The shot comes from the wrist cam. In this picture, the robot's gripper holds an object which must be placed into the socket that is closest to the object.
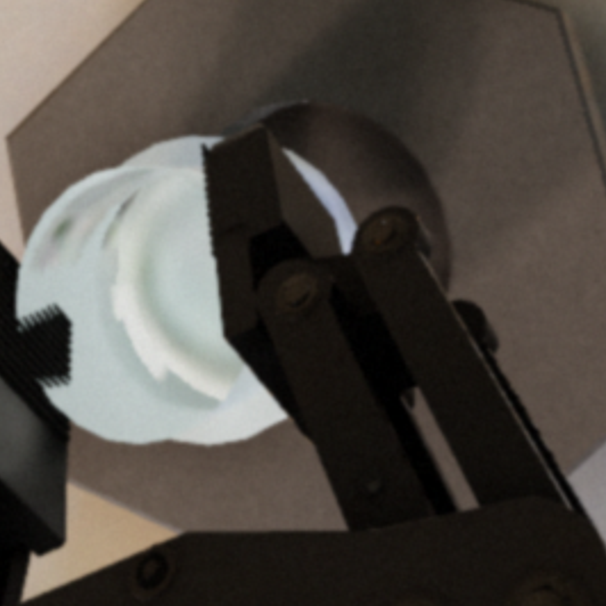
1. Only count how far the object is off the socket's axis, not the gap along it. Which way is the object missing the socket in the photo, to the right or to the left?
It's missing it to the left.
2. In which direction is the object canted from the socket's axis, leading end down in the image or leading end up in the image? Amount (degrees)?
1.8° down
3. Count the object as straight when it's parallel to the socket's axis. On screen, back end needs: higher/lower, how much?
Lower, 1.8°
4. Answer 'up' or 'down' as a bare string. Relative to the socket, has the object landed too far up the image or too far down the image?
down
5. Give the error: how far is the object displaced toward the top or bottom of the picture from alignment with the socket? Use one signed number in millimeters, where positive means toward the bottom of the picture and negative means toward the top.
+2.9 mm
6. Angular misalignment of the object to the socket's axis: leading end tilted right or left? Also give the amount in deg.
1.4° right
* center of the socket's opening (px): [306, 250]
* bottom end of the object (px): [242, 276]
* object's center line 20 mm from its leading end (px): [199, 288]
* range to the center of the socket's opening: 22.7 cm
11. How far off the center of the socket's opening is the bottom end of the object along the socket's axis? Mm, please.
Unclear when looking along the axis: roughly 3 to 27 mm. A side view would settle it.
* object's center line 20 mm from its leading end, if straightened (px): [203, 293]
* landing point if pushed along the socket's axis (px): [256, 269]
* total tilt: 2.2°
